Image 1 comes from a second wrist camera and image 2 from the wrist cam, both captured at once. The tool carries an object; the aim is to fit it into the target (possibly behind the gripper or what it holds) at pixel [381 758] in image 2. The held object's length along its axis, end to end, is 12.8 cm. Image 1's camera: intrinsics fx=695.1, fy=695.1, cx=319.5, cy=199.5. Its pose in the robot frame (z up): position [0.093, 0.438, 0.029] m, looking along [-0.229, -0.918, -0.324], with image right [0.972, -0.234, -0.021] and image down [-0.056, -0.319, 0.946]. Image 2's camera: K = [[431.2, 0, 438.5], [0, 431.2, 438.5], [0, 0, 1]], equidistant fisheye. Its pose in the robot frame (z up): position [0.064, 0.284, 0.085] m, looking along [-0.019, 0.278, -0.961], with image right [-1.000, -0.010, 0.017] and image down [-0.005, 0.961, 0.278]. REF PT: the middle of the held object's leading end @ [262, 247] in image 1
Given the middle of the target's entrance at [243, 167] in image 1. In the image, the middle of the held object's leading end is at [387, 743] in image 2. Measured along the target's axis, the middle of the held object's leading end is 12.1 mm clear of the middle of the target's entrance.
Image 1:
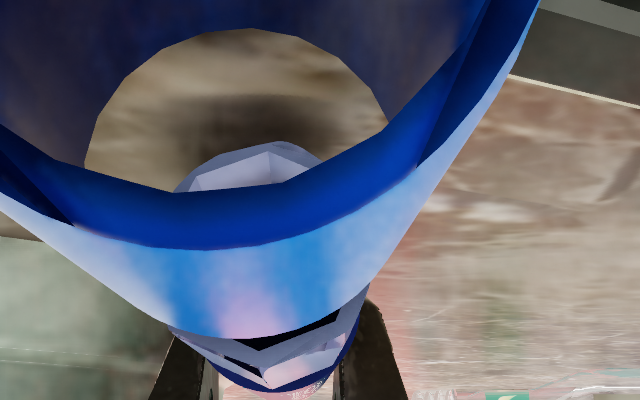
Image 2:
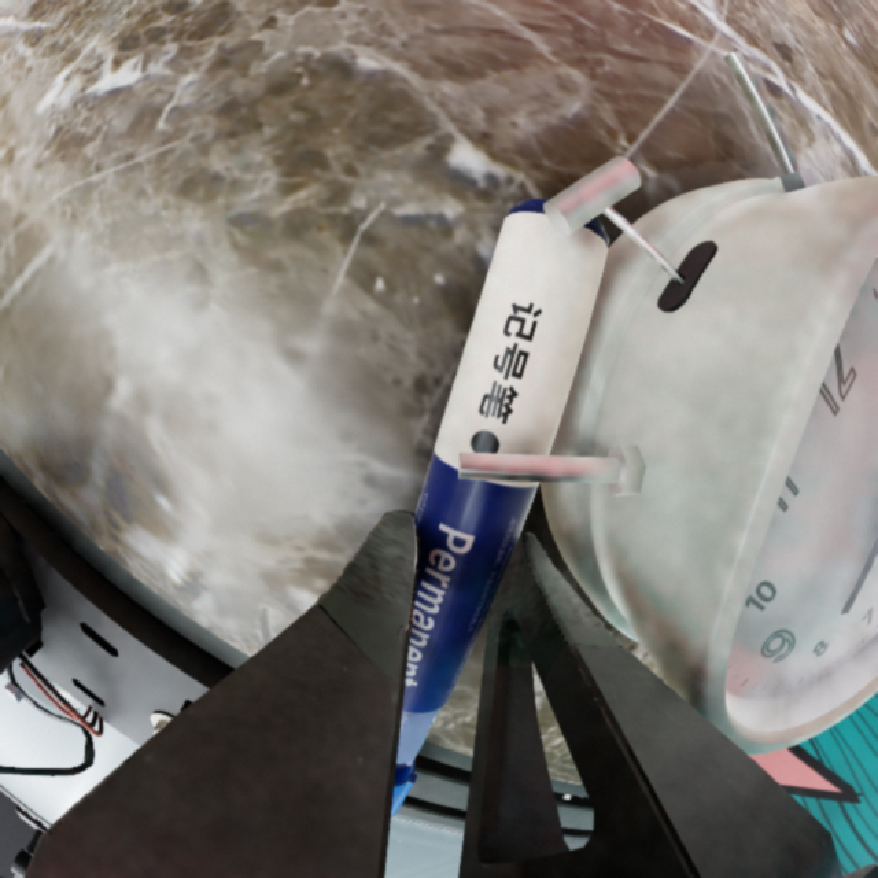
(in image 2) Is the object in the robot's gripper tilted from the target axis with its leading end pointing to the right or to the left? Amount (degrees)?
Right, 1°
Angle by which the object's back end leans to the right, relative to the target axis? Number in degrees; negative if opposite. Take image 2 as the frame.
-1
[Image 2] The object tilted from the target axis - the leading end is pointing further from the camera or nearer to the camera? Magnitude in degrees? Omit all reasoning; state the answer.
Further, 1°
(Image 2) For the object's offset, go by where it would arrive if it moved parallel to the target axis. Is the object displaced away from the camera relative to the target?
No
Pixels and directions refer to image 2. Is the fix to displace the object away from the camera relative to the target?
Yes
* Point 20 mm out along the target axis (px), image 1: [256, 241]
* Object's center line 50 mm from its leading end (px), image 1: [279, 328]
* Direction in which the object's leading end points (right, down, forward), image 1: [0.03, -0.30, -0.95]
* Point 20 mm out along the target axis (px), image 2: [397, 721]
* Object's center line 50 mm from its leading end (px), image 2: [437, 611]
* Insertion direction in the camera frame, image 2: [-0.29, 0.93, 0.22]
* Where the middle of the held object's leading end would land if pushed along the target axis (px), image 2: [377, 764]
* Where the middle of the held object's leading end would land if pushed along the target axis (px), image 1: [256, 203]
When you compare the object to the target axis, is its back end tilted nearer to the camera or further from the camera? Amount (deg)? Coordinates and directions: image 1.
Nearer, 1°
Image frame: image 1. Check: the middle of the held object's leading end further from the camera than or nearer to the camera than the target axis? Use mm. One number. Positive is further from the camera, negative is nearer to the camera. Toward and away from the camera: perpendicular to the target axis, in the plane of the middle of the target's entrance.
-2.4
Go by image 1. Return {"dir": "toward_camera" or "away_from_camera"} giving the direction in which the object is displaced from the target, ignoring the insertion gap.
{"dir": "toward_camera"}
